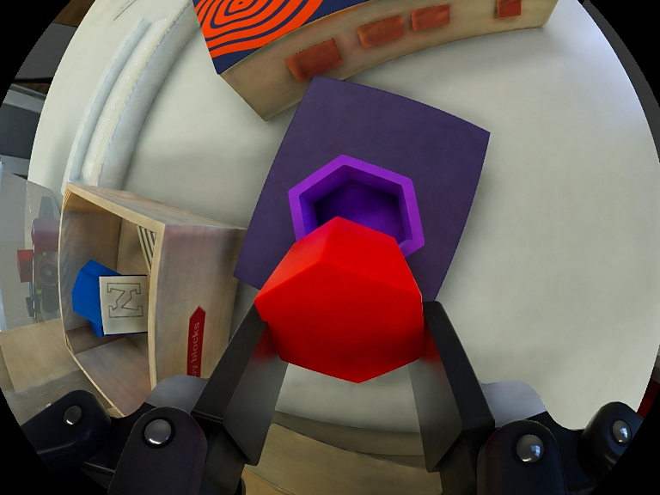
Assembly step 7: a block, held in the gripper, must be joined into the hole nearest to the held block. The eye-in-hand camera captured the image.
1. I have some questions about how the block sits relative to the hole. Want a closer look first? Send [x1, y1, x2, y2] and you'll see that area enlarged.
[180, 110, 470, 400]
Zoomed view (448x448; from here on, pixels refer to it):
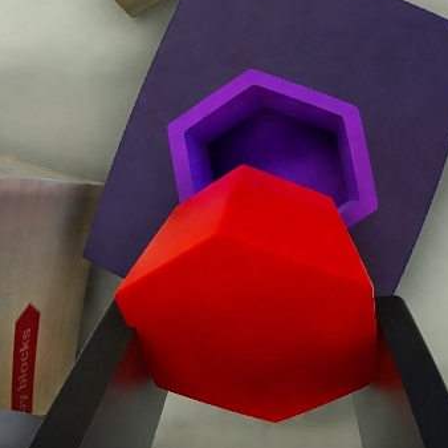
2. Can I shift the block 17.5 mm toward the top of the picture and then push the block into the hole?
No. Swing the block's back end 5 deg to the left and 18 deg toward the top of the picture, pivoting on its leading end. Then make that move, and push it straight in.
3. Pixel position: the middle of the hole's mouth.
[269, 164]
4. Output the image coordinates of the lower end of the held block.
[261, 237]
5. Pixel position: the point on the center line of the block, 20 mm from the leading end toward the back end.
[258, 279]
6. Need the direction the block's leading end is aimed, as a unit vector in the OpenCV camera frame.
[0.10, -0.33, 0.94]
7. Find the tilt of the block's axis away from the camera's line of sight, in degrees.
23
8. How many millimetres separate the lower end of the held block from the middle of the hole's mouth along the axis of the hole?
Unclear when looking along the axis: probably 0 to 9 mm. A side view would settle it.
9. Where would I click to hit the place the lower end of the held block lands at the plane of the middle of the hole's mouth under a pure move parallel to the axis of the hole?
[263, 235]
